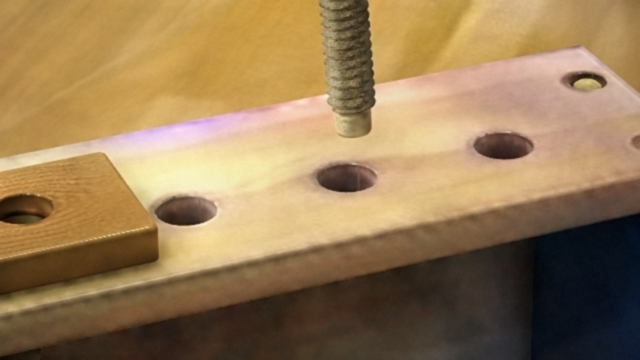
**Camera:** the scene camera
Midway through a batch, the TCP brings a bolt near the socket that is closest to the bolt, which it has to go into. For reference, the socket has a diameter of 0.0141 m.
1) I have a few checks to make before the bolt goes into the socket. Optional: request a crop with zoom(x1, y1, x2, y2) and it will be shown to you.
zoom(170, 0, 470, 300)
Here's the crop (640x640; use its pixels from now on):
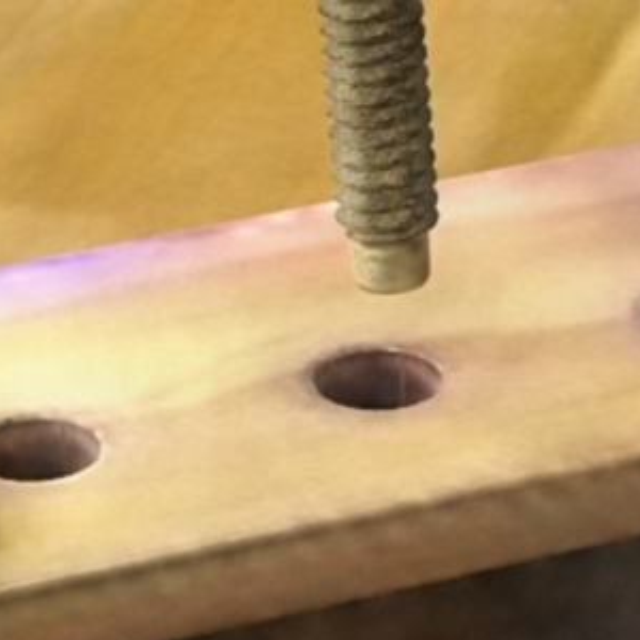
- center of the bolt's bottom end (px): [392, 281]
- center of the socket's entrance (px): [378, 378]
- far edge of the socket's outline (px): [378, 347]
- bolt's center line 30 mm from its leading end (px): [372, 26]
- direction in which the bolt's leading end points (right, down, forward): [0.08, 0.90, 0.43]
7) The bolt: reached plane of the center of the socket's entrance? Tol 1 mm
no
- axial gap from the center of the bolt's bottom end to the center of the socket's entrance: 11.2 mm
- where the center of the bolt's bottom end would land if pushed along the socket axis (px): [393, 371]
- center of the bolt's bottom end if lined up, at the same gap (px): [377, 288]
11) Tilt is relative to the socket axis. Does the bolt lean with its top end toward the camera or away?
away
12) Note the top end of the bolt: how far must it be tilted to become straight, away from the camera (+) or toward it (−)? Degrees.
-3°
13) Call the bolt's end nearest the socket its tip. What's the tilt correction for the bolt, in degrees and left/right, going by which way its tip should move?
4° left
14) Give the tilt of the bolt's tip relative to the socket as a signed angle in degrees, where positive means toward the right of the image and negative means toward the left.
+4°
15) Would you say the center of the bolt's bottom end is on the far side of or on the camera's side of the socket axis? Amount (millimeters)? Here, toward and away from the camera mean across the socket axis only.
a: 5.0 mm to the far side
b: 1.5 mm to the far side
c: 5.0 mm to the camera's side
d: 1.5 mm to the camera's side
b
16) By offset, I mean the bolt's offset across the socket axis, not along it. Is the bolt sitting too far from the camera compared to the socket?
Yes
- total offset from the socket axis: 2.3 mm
